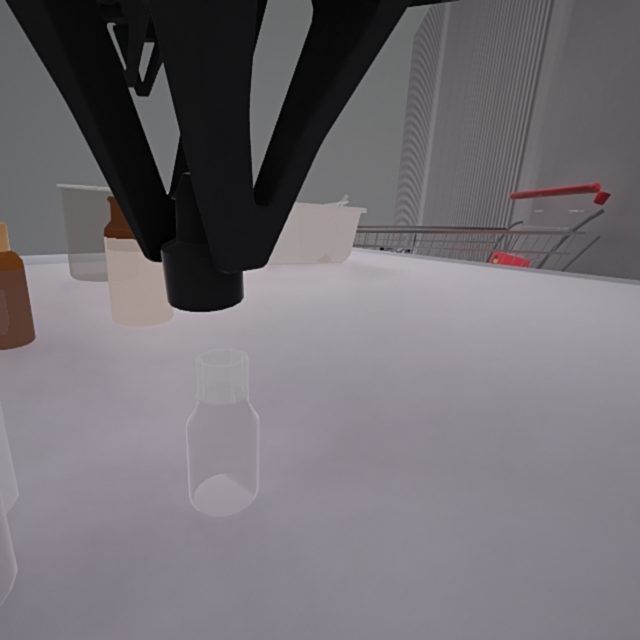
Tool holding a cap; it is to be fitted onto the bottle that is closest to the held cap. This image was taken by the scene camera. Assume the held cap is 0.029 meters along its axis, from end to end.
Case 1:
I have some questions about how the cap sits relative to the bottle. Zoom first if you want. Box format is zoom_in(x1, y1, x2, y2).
zoom_in(60, 140, 350, 430)
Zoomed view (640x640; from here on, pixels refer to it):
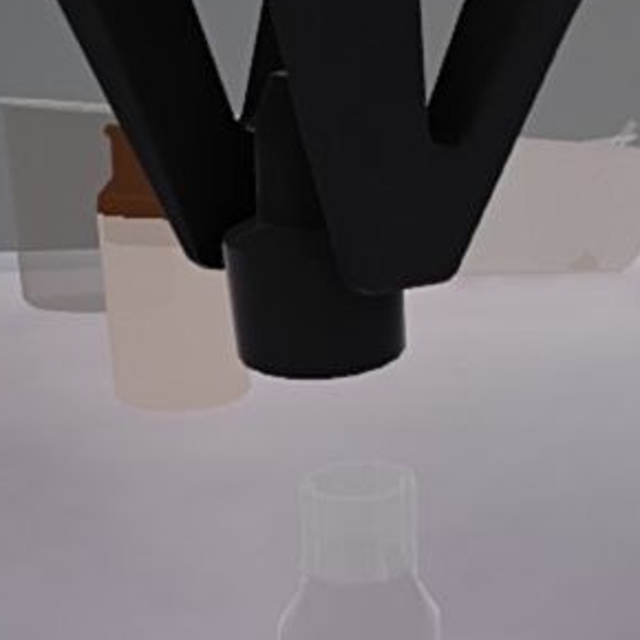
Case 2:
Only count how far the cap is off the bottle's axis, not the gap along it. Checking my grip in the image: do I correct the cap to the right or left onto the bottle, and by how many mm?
Right, 3.5 mm
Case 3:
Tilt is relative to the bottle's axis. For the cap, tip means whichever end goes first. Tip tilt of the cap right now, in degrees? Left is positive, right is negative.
-4°
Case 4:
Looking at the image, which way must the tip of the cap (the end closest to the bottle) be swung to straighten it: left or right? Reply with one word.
left
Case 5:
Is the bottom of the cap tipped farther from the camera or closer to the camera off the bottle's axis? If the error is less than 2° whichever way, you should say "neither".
farther
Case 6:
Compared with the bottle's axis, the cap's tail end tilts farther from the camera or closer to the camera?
closer
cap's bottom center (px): (324, 347)
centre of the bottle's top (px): (358, 478)
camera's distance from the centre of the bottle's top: 10.1 cm
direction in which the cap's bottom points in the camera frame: [-0.04, 0.90, 0.43]
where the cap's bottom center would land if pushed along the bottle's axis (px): (327, 480)
